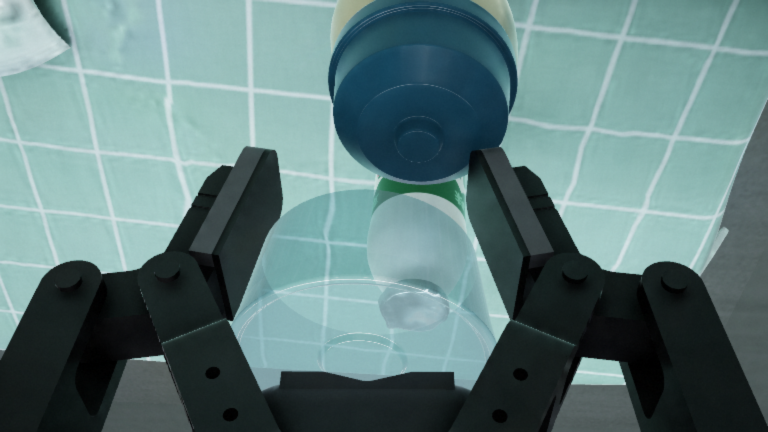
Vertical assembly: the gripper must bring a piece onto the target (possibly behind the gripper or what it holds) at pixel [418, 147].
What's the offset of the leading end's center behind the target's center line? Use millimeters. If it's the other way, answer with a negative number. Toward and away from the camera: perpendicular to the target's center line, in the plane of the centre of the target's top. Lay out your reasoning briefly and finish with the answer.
Leading end at (369, 268), target at (418, 147)
Gap along the axis ≈ 27.2 mm
Pushed straight on, it lands at (377, 185)
Its miss has a component of 41.6 px away from the viewer
Scale that way ≈ 3.14 px/mm
Offset = 41.6 / 3.14 = 13.2 mm
Answer: 13.2
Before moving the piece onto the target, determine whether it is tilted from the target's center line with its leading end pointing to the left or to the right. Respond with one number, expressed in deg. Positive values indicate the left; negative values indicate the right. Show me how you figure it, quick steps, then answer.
Leading end at (369, 268)
20 mm back along its center line: (364, 342)
If it were straight, that would be at (361, 342)
The difference has a component of 2.2 px to the right
At about 4.92 px/mm, that's 2.2 / 4.92 = 0.4 mm
Its back end leans asin(0.4 / 20) = 1° that way, so its leading end points to the left
Answer: 1
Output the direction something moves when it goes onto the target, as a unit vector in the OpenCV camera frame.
[0.06, -0.70, 0.71]
